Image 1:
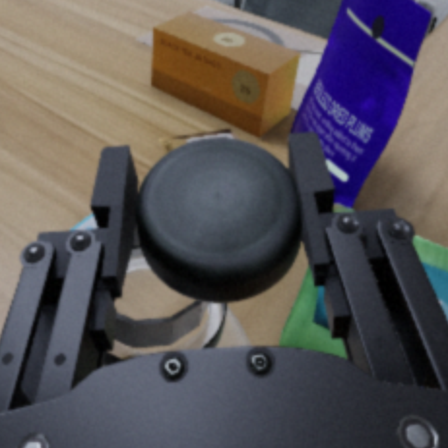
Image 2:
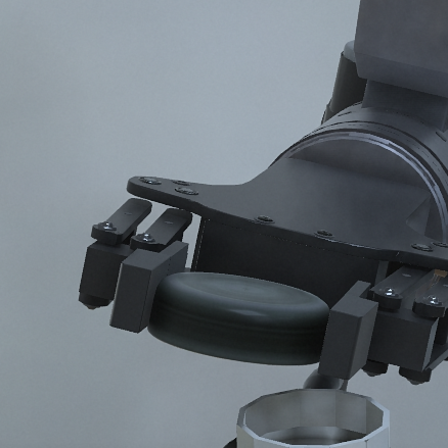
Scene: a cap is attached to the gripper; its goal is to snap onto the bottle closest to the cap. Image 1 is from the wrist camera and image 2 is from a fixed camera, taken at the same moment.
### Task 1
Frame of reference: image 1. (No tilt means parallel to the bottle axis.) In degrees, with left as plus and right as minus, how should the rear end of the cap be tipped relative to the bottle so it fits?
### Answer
-7°
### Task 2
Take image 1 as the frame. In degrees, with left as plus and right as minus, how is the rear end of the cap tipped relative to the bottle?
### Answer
+7°
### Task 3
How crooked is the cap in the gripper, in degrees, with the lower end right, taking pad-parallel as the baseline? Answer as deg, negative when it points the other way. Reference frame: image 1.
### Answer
-1
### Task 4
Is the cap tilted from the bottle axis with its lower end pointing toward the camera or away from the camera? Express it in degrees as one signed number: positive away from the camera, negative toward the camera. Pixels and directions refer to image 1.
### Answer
13
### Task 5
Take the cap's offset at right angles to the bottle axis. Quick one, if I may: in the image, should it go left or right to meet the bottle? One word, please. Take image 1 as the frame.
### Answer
left
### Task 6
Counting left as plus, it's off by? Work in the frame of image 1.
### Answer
-17.9 mm
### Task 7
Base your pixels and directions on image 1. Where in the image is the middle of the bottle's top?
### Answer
(147, 266)
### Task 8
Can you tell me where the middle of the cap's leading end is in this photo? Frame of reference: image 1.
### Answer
(219, 225)
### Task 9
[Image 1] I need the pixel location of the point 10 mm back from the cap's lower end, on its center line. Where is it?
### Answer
(218, 202)
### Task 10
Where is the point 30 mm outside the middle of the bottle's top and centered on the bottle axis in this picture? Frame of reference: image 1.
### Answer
(151, 181)
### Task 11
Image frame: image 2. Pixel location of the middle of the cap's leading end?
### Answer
(236, 343)
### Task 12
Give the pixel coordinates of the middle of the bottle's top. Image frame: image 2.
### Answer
(313, 417)
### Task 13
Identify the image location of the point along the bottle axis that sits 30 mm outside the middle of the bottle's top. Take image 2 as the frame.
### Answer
(312, 295)
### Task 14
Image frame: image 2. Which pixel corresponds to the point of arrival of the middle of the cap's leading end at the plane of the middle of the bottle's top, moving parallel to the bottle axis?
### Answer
(237, 411)
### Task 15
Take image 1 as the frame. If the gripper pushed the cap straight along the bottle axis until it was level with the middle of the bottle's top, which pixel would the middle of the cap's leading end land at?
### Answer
(213, 270)
